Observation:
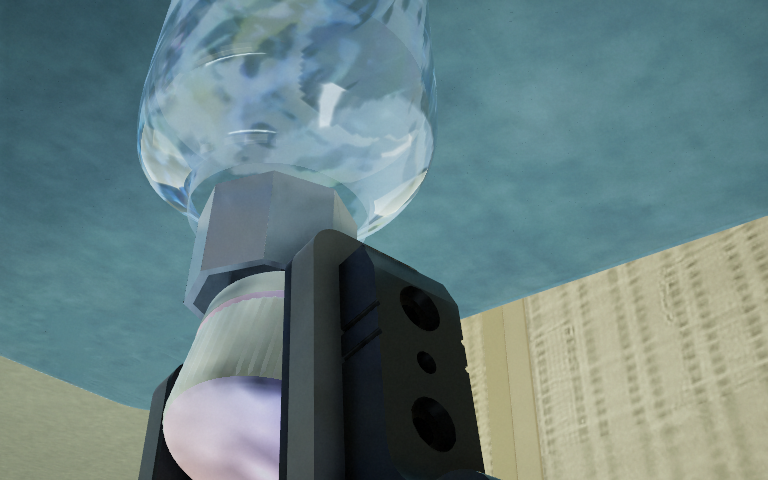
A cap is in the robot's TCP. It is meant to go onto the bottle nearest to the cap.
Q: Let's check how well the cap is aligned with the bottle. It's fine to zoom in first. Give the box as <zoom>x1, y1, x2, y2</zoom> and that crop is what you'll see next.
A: <zoom>140, 60, 560, 480</zoom>
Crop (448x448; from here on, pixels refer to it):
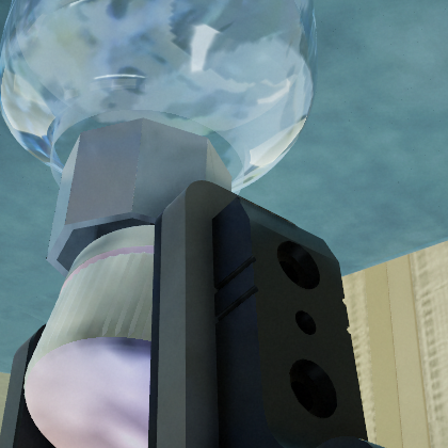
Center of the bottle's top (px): [137, 263]
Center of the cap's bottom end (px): [175, 309]
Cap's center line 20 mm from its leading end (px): [140, 421]
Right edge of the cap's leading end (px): [283, 331]
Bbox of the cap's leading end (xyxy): [68, 224, 285, 382]
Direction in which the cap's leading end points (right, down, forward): [0.14, -0.61, 0.78]
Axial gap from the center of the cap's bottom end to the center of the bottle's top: 7 mm

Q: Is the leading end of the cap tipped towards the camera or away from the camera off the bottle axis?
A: Away

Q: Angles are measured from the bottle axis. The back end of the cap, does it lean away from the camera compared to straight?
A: No

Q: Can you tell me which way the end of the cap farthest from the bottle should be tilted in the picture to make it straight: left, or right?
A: Right

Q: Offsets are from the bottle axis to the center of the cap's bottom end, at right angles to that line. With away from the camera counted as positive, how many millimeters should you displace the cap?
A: -1 mm

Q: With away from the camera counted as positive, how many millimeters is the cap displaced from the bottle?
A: 1 mm

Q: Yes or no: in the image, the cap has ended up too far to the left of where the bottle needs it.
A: No
